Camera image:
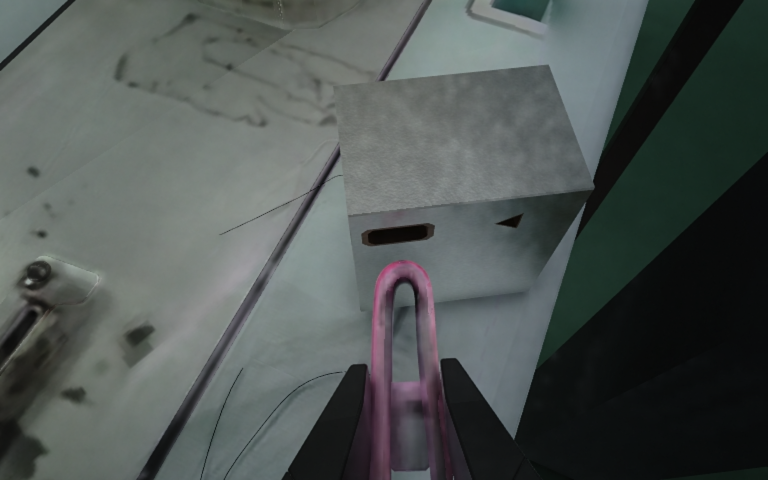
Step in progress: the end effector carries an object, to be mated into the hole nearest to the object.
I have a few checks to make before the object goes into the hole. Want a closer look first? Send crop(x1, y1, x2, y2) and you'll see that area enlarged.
crop(240, 150, 570, 480)
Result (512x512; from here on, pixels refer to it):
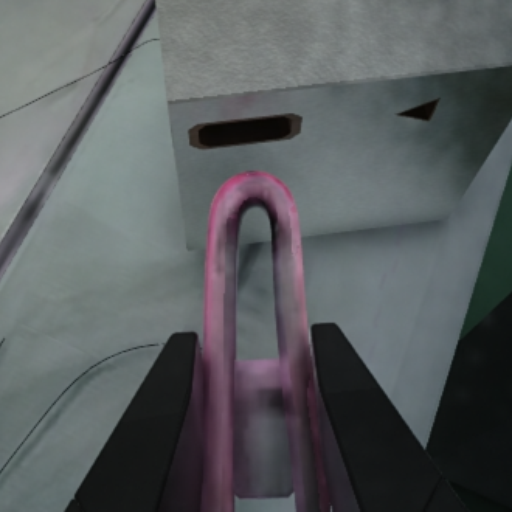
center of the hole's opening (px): (245, 132)
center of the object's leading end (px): (252, 177)
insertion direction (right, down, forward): [-0.13, -0.88, 0.46]
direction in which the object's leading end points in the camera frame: [-0.02, -0.86, 0.51]
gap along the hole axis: 8.6 mm
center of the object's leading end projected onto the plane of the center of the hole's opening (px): (245, 135)
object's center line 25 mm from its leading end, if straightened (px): (273, 309)
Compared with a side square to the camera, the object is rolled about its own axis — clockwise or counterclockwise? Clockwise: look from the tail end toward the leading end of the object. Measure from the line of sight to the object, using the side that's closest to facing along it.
counterclockwise
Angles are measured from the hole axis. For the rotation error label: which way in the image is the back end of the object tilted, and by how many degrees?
Left, 6°
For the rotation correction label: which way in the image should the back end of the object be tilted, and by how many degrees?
Right, 6°
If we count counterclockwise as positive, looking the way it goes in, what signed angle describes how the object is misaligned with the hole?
5°
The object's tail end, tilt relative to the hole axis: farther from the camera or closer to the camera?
closer
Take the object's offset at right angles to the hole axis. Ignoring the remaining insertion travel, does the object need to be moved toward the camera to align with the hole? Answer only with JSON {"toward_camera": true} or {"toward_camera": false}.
{"toward_camera": true}
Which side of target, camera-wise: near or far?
Far.
